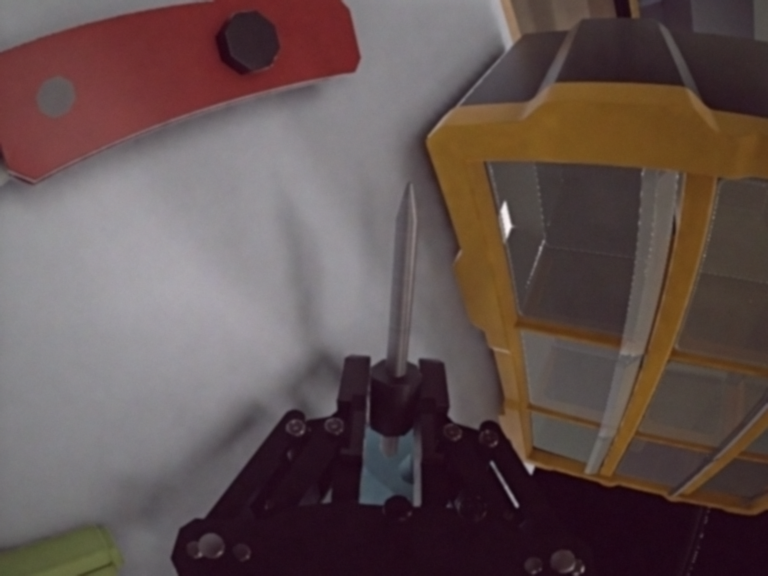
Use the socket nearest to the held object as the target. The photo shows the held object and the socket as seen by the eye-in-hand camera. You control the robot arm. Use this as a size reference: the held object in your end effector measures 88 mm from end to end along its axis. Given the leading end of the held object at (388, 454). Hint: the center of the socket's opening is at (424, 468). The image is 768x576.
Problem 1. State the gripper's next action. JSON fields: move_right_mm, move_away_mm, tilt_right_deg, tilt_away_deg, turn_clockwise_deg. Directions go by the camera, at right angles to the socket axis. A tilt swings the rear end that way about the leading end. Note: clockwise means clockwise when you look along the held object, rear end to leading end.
{"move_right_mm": 12.0, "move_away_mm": 1.7, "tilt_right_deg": -8, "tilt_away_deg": 1, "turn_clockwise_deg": 0}
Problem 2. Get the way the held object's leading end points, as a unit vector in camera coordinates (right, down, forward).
[-0.05, 0.93, 0.37]
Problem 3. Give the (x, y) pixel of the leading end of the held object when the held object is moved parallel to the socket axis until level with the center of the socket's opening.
(390, 474)
